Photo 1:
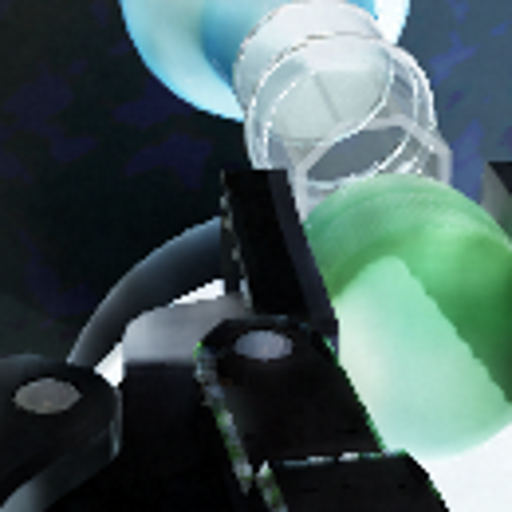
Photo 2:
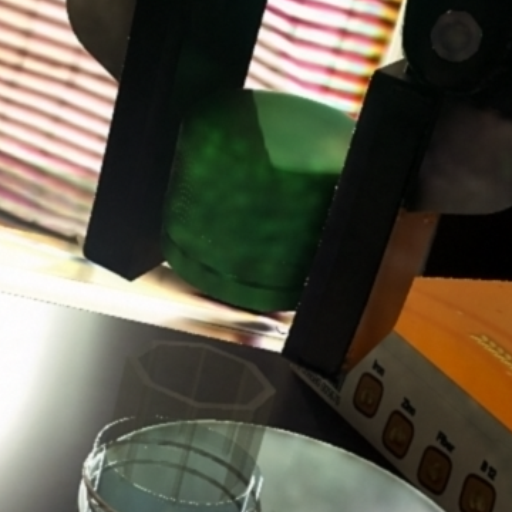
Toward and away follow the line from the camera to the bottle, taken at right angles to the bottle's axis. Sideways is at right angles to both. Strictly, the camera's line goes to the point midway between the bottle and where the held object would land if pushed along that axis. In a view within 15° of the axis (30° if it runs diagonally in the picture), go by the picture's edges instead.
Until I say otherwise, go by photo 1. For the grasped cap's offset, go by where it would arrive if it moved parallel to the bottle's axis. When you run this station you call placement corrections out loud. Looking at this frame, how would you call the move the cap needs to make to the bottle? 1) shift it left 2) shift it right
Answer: 2

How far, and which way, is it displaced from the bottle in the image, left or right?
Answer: 2.8 mm left

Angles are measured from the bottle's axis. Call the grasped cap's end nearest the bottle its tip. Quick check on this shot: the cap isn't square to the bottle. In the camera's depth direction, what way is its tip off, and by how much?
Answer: Away from the camera, 13°

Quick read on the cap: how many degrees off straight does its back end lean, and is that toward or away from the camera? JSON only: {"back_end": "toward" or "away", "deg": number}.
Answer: {"back_end": "toward", "deg": 13}
